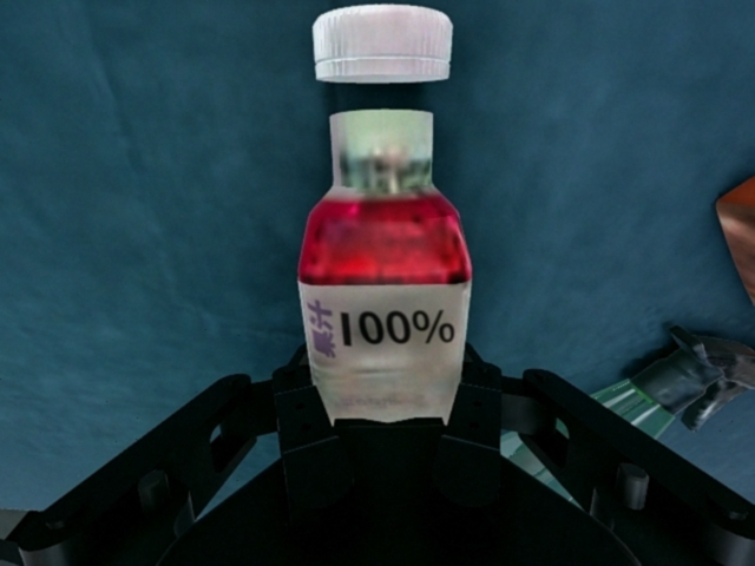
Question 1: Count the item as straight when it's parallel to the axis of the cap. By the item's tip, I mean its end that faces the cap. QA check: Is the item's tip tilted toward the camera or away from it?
The tip is tilted 7° away from the camera.
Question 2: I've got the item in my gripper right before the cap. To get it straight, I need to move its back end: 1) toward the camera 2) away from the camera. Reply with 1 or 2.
2
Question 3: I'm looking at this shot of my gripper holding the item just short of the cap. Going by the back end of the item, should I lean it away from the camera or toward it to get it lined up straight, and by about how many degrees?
Away from the camera, 7°
